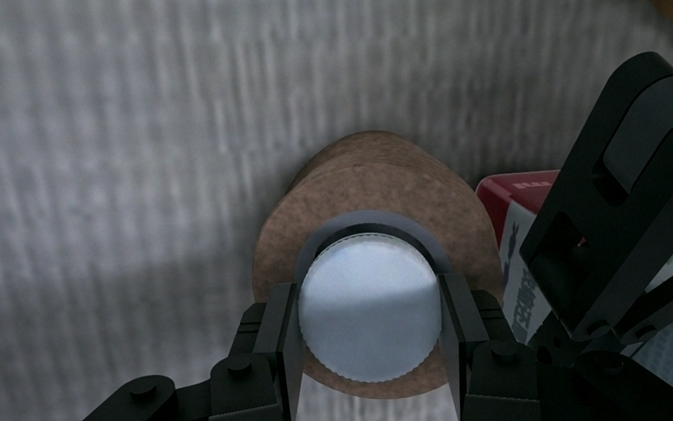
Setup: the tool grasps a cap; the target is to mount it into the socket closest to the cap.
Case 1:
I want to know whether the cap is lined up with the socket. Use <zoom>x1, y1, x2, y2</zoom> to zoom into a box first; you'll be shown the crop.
<zoom>270, 150, 520, 400</zoom>
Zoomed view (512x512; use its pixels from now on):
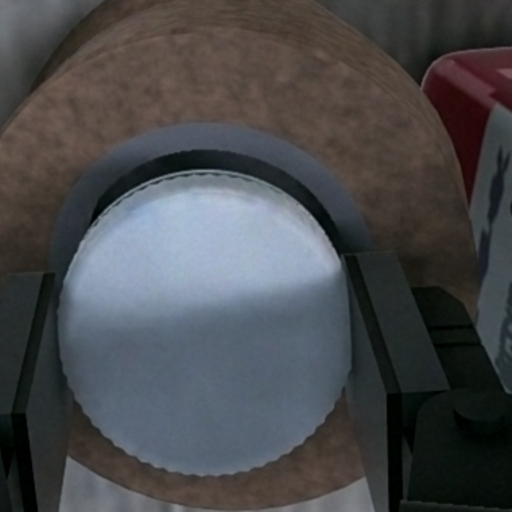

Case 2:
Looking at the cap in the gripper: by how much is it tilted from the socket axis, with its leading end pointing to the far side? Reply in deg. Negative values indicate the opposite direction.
11

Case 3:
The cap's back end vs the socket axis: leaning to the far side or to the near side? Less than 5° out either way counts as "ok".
Near side

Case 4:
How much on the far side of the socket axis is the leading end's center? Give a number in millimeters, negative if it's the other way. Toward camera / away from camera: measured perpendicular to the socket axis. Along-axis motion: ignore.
-0.2
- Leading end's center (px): (206, 308)
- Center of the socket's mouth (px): (210, 282)
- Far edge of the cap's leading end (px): (166, 438)
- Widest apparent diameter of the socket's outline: 279 px
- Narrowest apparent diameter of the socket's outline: 256 px
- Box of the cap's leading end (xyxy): [65, 169, 344, 443]
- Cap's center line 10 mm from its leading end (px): (206, 328)
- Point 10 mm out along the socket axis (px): (201, 311)
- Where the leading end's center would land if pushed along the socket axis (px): (214, 282)
